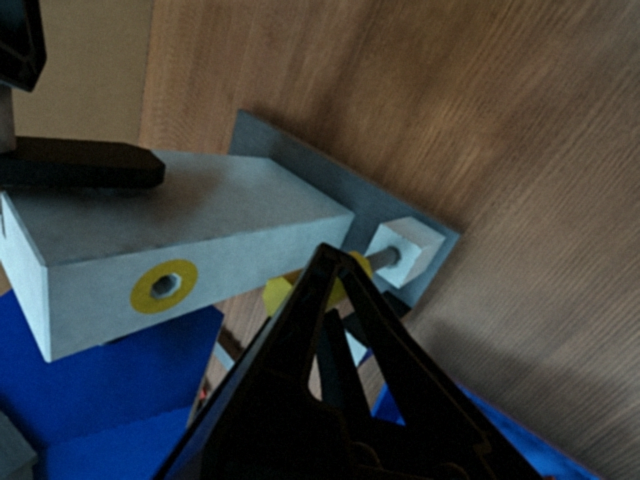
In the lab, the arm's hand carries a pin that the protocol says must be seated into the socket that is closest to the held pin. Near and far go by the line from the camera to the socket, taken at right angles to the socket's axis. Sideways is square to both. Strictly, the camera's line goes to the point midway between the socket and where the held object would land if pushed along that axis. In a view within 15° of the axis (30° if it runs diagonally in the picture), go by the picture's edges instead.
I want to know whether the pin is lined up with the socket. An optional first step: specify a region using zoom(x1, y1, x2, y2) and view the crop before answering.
zoom(330, 200, 430, 300)
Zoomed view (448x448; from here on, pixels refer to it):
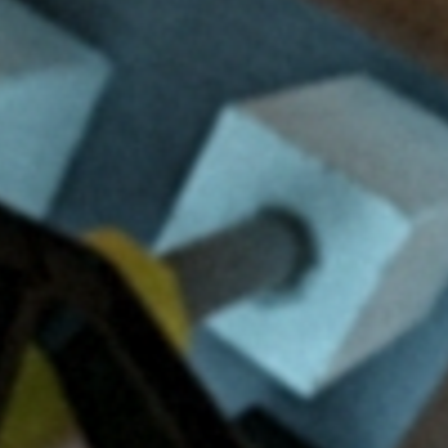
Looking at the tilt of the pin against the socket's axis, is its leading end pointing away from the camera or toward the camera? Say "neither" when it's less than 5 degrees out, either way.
neither
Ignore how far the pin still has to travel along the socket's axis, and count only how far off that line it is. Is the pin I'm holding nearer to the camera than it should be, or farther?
It's nearer than it should be.
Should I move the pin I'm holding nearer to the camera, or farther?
I should move it farther.
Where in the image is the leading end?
(278, 243)
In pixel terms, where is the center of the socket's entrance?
(267, 251)
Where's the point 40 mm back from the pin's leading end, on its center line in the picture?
(85, 329)
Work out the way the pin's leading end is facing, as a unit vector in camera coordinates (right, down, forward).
[0.61, -0.15, 0.78]
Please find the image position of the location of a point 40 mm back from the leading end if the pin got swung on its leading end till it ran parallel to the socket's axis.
(88, 329)
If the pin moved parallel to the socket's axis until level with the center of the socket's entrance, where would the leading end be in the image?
(278, 243)
